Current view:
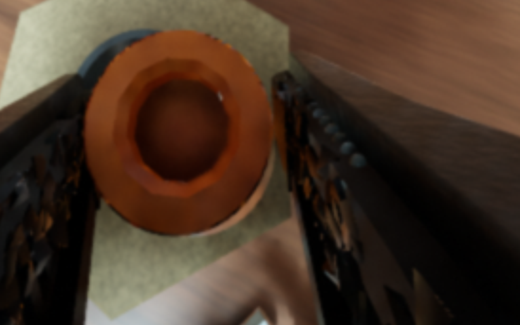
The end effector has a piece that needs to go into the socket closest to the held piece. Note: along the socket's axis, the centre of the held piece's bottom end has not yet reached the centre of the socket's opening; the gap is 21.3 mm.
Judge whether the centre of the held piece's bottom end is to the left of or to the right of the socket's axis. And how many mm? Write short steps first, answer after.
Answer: Leading end at (193, 139), socket at (139, 101)
Gap along the axis ≈ 21.3 mm
Pushed straight in, it lands at (202, 144)
Its miss has a component of 64.2 px right
Scale that way ≈ 4.27 px/mm
Offset = 64.2 / 4.27 = 15.0 mm
Final answer: right, 15.0 mm
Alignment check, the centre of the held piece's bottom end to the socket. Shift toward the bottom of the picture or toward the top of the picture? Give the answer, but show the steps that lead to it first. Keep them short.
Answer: Leading end at (193, 139), socket at (139, 101)
Gap along the axis ≈ 21.3 mm
Pushed straight in, it lands at (202, 144)
Its miss has a component of 43.6 px toward the bottom of the picture
Scale that way ≈ 4.66 px/mm
Offset = 43.6 / 4.66 = 9.4 mm
Final answer: up
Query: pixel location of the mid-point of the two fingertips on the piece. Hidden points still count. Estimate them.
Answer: (187, 94)
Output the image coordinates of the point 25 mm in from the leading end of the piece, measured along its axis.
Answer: (179, 125)
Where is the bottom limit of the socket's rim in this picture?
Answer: (134, 175)
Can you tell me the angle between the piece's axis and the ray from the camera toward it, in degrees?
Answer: 6°
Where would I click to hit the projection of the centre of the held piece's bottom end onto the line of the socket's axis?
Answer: (117, 87)
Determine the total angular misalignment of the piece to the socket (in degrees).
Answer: 1°
